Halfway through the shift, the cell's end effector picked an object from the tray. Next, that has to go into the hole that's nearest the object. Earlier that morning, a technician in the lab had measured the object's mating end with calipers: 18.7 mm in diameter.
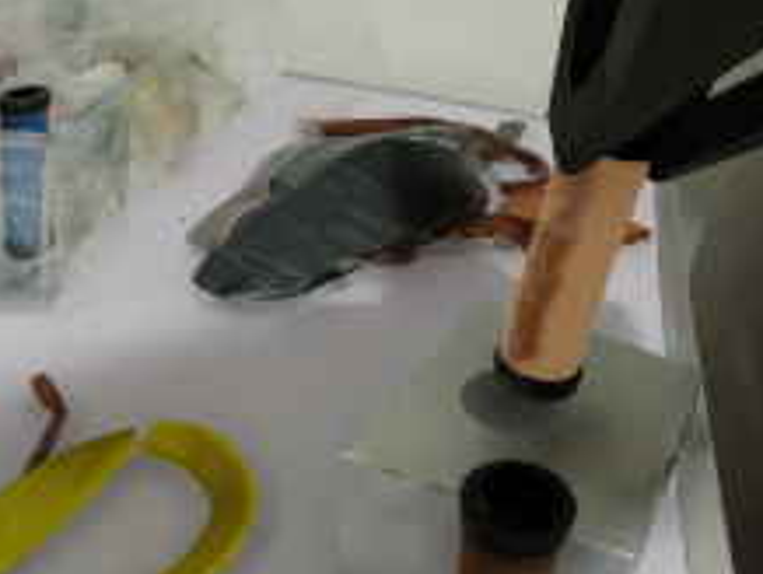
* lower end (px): (534, 378)
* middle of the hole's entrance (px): (515, 400)
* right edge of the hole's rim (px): (570, 411)
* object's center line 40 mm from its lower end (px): (583, 195)
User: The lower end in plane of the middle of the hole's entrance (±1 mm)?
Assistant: no
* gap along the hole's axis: 5 mm
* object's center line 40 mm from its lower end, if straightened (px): (579, 197)
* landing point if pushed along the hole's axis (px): (530, 397)
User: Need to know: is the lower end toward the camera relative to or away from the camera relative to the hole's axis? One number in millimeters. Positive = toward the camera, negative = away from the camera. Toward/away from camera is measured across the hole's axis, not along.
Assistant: -2
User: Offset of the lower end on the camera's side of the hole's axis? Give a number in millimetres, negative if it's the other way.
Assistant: -2
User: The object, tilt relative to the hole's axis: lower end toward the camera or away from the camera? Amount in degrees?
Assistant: toward, 2°
